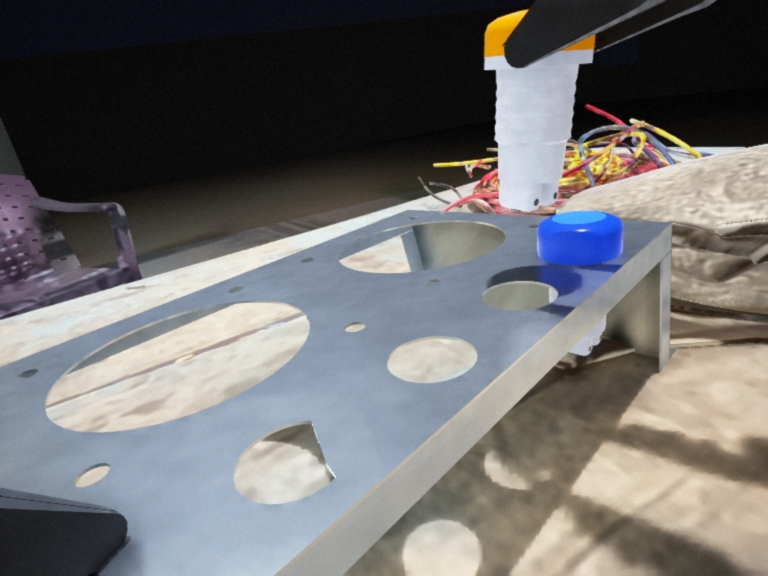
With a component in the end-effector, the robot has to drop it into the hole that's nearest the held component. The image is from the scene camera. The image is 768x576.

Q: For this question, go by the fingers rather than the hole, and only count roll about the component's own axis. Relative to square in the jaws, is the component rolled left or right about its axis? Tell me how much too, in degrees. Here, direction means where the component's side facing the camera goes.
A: 11 deg left
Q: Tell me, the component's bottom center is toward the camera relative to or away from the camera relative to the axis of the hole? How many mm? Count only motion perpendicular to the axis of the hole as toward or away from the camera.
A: 12.4 mm away
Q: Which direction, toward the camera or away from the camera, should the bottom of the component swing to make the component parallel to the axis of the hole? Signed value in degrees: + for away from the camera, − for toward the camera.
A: -2
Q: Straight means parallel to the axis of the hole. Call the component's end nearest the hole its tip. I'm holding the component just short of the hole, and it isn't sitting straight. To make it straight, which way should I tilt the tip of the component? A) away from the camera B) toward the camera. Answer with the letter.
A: B
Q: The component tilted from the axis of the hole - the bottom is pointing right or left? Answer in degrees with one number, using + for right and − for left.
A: -6
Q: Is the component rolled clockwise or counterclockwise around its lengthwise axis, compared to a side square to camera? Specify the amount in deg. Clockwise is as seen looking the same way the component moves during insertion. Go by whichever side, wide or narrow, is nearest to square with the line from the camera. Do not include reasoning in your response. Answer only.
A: 35 deg clockwise
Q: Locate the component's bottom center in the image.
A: (527, 206)
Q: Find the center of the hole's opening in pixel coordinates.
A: (518, 294)
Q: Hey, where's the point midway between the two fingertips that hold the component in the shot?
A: (528, 53)
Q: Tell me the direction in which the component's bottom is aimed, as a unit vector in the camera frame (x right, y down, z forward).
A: [0.06, 0.91, 0.41]
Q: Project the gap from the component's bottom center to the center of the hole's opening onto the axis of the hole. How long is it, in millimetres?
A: 23.0 mm
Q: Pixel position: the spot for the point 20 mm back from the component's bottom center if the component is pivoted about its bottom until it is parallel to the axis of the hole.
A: (524, 136)
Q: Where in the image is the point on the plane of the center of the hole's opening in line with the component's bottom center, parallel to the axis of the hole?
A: (530, 278)
